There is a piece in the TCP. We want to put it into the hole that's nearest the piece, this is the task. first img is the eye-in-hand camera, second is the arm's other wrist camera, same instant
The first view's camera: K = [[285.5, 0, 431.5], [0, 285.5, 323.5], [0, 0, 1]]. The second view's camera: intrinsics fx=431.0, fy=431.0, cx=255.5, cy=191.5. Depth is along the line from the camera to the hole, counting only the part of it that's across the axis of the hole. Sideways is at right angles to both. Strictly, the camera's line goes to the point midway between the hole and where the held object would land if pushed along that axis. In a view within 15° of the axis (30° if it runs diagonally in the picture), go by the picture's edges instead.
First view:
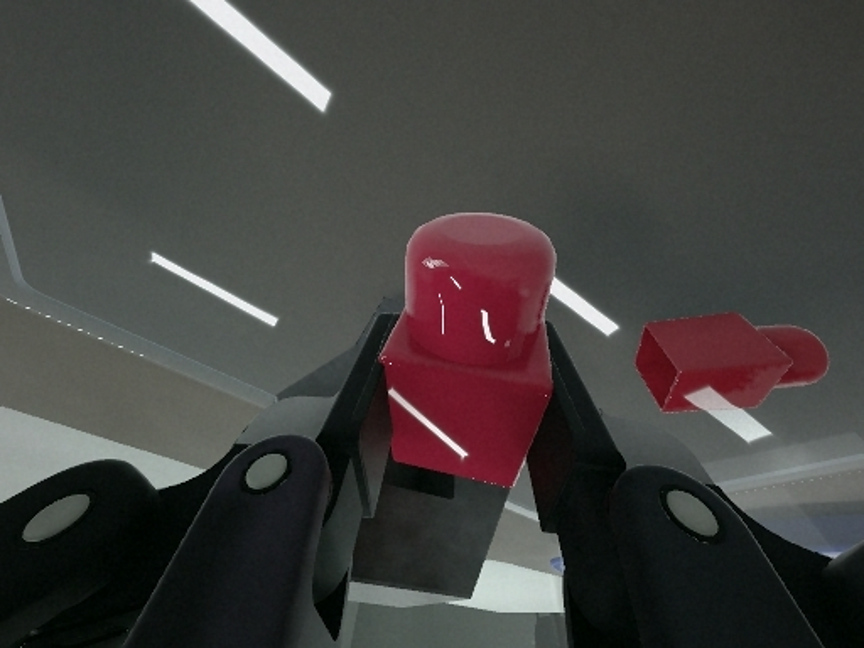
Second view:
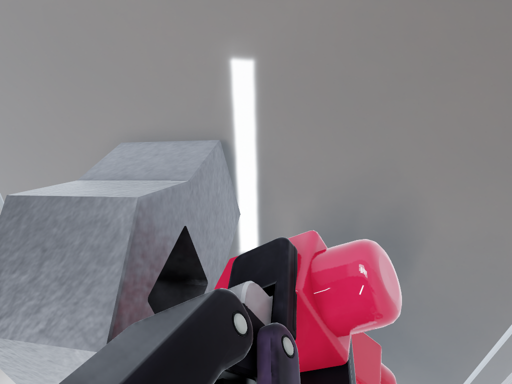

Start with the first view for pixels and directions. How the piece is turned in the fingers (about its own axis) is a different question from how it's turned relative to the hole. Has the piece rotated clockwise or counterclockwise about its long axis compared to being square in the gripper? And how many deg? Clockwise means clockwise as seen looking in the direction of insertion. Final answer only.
Clockwise, 8°
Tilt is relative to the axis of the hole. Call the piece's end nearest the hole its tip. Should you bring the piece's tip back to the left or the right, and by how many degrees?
The left, 22°
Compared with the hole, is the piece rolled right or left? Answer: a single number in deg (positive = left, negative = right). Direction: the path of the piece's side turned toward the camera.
10
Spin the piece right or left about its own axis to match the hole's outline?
Right
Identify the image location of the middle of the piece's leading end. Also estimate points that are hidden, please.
(460, 420)
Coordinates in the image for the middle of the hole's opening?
(410, 433)
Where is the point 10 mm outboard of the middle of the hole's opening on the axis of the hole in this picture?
(421, 420)
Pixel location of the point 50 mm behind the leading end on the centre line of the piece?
(477, 265)
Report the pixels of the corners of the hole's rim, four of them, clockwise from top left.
(373, 377), (455, 403), (454, 500), (346, 475)
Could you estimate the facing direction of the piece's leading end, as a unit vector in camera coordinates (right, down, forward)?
[0.00, 0.79, 0.62]
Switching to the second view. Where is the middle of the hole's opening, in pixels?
(182, 290)
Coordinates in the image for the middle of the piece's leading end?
(239, 316)
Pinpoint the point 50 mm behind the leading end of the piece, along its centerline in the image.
(367, 282)
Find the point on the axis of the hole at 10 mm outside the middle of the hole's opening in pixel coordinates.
(206, 292)
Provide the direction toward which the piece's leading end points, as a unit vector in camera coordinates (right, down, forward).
[-0.81, 0.35, 0.48]
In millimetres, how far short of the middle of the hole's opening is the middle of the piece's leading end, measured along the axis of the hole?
22.3 mm
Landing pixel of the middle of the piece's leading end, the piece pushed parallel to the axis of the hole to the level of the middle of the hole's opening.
(184, 311)
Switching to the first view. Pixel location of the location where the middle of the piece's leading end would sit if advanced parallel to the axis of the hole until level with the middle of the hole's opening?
(429, 450)
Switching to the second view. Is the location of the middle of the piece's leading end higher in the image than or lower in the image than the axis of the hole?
Lower
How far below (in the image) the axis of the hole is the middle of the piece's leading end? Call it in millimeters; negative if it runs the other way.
7.5
